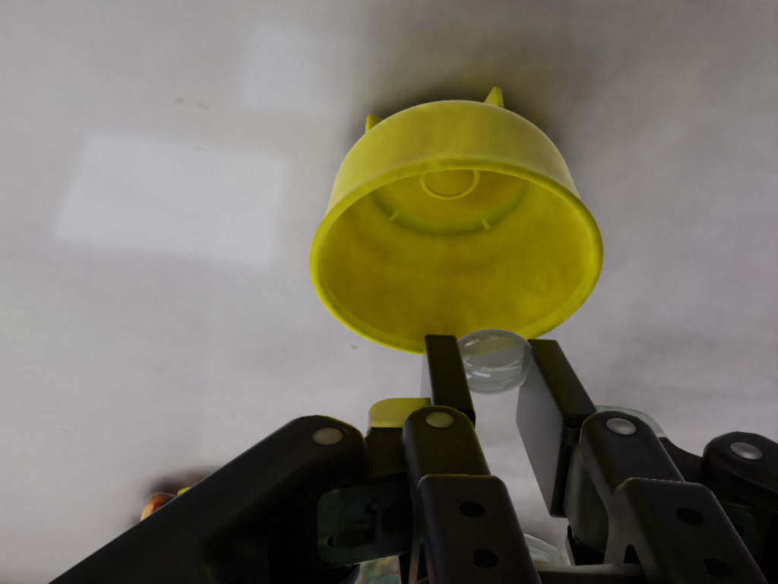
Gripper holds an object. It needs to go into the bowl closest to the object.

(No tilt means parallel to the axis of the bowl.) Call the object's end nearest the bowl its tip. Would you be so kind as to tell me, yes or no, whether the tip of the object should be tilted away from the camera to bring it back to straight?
No
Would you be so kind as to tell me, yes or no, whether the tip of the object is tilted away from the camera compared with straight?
Yes
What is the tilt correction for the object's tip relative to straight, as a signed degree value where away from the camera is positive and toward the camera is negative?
-4°
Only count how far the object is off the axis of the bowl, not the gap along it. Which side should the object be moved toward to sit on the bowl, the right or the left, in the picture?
left
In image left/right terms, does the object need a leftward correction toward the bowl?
Yes
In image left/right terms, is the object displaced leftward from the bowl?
No
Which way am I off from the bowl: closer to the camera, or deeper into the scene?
Deeper into the scene.
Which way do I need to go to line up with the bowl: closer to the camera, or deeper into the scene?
Closer to the camera.
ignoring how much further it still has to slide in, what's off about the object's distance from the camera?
it's too far
